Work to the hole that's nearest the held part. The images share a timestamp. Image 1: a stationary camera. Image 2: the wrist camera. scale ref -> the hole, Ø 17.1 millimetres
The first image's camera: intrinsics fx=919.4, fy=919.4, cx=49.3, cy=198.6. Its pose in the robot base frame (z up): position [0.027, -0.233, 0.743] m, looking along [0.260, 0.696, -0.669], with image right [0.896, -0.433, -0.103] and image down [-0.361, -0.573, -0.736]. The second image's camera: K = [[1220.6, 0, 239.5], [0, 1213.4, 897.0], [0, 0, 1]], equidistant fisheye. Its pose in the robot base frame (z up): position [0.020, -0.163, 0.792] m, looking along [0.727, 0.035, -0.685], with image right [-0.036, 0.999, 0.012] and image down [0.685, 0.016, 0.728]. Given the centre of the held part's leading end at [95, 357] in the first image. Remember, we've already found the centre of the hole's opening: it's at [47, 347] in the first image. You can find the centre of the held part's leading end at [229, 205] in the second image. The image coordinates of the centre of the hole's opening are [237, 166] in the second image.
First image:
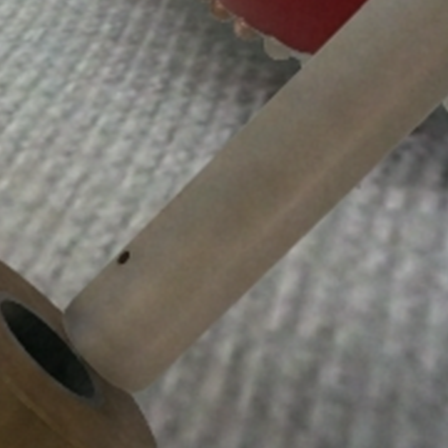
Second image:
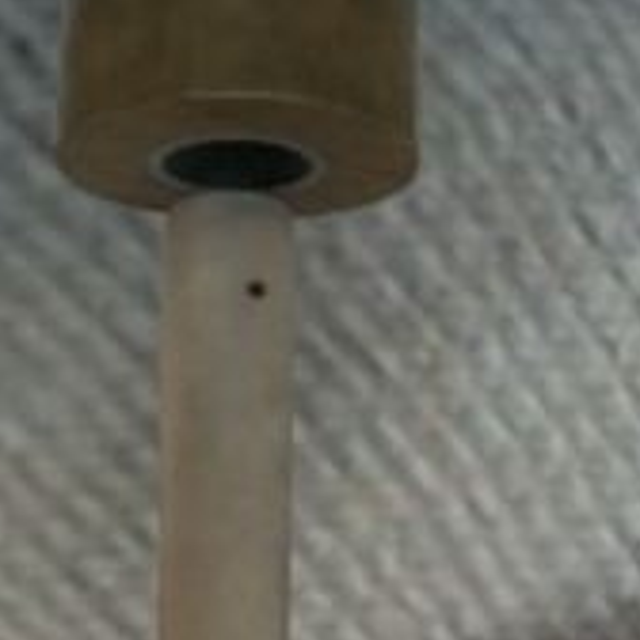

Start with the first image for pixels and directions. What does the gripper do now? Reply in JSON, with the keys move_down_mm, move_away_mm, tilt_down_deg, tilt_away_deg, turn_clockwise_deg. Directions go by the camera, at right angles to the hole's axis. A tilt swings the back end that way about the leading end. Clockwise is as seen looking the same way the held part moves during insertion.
{"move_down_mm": -5.4, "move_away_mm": -6.2, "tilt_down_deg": 1, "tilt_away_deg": 0, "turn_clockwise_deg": 0}
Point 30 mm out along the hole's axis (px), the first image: [212, 184]
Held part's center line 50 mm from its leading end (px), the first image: [365, 89]
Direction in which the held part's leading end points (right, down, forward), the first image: [-0.69, 0.71, 0.15]
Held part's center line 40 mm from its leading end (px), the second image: [225, 523]
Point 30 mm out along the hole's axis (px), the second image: [230, 412]
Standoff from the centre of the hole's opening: 2 mm
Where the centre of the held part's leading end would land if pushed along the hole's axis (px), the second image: [230, 189]
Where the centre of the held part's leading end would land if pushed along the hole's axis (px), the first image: [84, 368]
